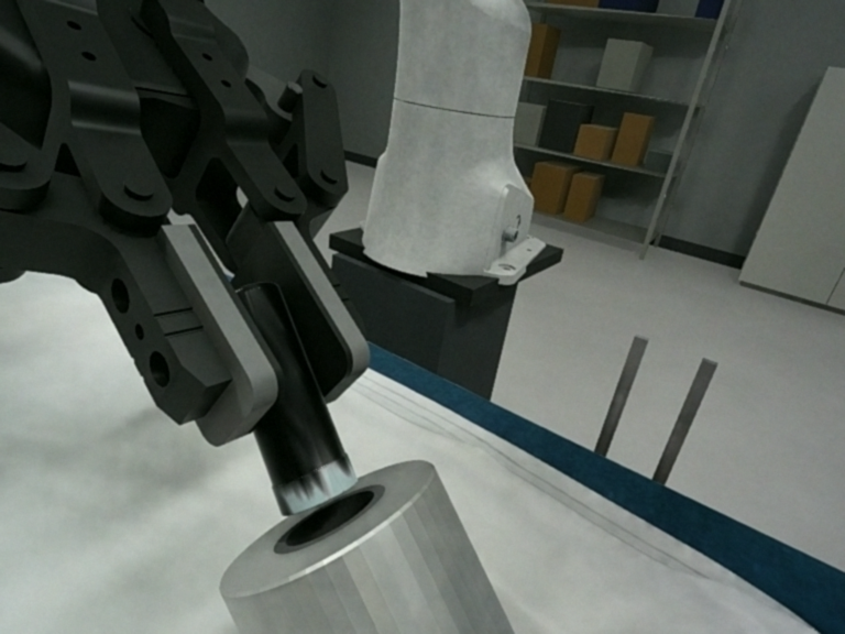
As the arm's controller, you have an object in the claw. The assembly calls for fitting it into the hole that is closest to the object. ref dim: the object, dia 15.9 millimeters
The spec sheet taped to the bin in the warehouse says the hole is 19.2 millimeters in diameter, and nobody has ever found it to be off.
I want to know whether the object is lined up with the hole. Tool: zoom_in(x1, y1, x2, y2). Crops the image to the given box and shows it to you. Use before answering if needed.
zoom_in(60, 194, 500, 634)
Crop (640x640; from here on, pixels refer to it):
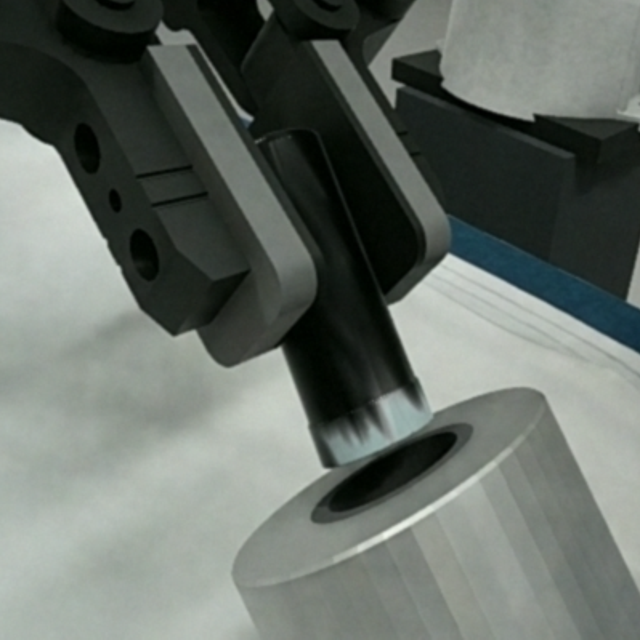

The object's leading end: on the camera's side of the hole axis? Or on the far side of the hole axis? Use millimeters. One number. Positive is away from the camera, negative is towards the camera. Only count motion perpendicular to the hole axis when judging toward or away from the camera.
0.5

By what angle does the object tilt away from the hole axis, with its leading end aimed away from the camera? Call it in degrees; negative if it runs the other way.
-3.5

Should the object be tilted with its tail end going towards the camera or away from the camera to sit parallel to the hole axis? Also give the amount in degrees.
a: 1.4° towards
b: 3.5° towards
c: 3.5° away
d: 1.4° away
b

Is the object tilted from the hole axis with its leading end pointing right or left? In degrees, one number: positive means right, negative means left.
-4.6

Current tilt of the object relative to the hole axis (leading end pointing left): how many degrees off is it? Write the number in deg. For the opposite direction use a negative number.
4.6

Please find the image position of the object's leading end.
[379, 442]

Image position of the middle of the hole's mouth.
[393, 469]

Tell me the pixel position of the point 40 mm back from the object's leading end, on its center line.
[277, 174]

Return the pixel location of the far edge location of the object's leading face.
[375, 435]

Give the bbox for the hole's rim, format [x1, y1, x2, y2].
[327, 432, 457, 512]

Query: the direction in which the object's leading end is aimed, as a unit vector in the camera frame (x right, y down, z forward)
[0.38, 0.92, -0.09]

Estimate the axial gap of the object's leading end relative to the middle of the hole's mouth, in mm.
4.1 mm

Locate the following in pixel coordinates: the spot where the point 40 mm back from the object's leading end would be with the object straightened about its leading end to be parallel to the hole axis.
[253, 180]

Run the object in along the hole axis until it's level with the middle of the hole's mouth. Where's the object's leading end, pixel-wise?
[392, 469]
